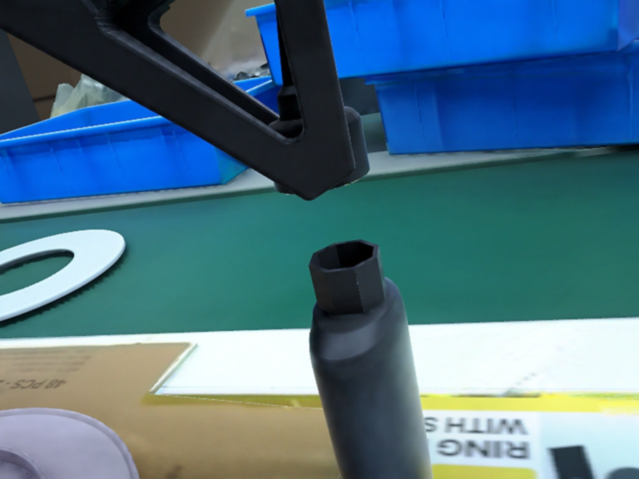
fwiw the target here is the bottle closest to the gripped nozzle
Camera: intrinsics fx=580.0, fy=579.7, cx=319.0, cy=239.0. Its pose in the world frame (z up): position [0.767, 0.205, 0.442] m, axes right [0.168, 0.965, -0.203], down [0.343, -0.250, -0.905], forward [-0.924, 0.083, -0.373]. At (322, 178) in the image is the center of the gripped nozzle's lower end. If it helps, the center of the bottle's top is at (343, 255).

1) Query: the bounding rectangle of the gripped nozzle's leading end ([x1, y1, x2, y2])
[275, 164, 370, 195]

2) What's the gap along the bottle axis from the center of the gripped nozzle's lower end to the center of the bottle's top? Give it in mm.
23.5 mm

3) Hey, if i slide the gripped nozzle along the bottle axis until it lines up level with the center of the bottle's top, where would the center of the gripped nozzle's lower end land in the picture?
(339, 256)

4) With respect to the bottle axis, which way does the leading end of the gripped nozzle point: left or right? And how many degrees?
0°

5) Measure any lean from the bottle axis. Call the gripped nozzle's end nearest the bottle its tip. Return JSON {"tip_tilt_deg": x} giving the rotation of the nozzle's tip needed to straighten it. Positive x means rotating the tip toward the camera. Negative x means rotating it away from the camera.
{"tip_tilt_deg": -2}

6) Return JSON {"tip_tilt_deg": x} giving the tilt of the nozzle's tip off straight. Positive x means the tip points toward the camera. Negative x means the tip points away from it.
{"tip_tilt_deg": 2}

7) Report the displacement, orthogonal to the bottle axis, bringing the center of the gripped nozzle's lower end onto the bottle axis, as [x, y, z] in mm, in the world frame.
[-0.3, 1.5, 0.0]

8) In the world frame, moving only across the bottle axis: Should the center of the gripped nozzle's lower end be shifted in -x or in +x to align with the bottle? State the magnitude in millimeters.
0.3 mm -x

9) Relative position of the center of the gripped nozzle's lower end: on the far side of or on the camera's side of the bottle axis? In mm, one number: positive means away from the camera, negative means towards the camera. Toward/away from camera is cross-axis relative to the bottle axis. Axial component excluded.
-0.5

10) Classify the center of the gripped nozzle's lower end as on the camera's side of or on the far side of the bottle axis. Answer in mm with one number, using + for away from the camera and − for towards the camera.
-0.5

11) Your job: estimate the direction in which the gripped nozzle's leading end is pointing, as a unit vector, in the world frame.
[0.03, 0.00, -1.00]

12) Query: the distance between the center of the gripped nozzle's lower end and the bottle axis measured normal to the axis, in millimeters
1.5
